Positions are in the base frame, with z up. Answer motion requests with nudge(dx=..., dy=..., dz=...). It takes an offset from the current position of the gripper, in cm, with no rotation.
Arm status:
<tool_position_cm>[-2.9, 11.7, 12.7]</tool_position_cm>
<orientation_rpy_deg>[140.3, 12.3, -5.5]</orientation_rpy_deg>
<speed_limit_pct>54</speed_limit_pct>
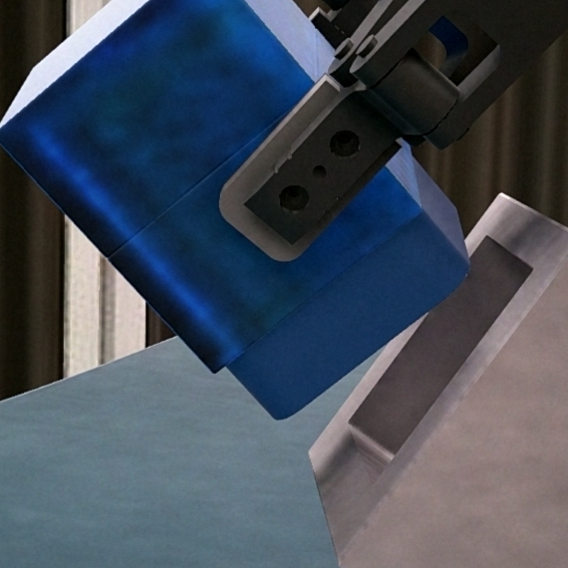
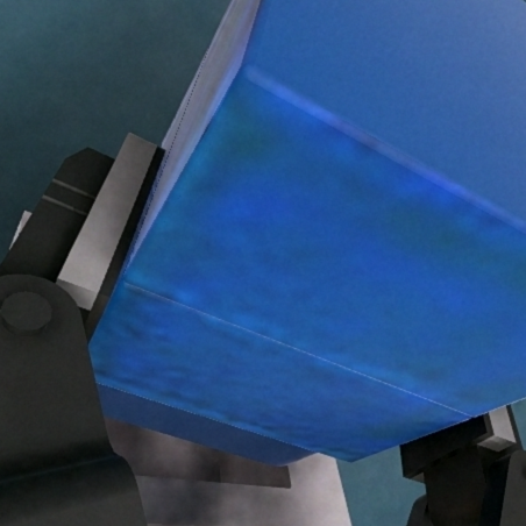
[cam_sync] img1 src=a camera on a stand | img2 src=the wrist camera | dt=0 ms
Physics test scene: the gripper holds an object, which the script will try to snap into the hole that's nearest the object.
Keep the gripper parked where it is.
nudge(dx=0.0, dy=0.0, dz=0.0)
